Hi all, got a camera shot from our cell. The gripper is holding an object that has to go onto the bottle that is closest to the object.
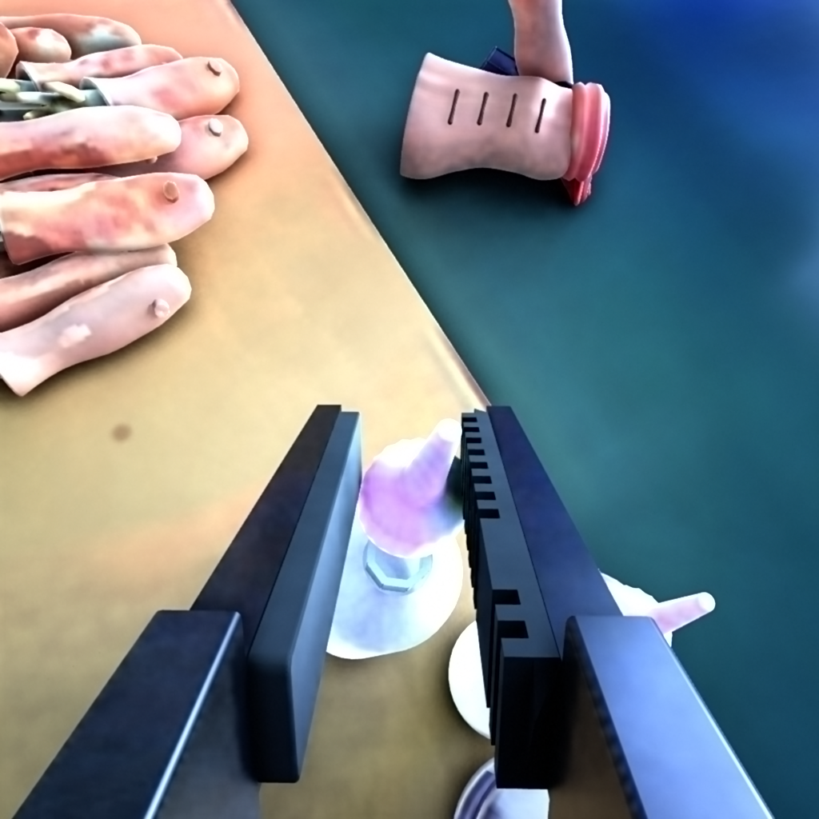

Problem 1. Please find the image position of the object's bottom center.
[408, 507]
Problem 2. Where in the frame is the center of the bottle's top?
[399, 554]
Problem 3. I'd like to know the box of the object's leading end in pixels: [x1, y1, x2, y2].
[357, 457, 460, 559]
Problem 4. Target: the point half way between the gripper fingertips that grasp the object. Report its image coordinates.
[413, 446]
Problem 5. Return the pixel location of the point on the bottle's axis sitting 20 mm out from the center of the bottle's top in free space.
[410, 529]
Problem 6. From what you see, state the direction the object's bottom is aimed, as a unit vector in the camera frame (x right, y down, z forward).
[-0.12, 0.39, 0.91]
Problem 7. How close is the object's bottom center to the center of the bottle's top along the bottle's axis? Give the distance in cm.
Can't tell exactly from nearly end-on: about 1.30 to 2.60 cm. A look from the side would settle it.
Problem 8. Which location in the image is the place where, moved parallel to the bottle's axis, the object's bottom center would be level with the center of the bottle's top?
[396, 538]
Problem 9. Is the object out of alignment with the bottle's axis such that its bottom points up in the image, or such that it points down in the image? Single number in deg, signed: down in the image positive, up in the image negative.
-0.7
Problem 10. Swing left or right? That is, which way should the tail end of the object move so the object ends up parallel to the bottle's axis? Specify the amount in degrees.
Left, 0.8 deg
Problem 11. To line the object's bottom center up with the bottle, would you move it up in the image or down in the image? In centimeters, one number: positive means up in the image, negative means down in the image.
-0.30
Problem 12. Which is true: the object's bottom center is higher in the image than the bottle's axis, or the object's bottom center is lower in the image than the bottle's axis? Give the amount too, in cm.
Higher, 0.30 cm
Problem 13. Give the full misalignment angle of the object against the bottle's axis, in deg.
1.1 deg
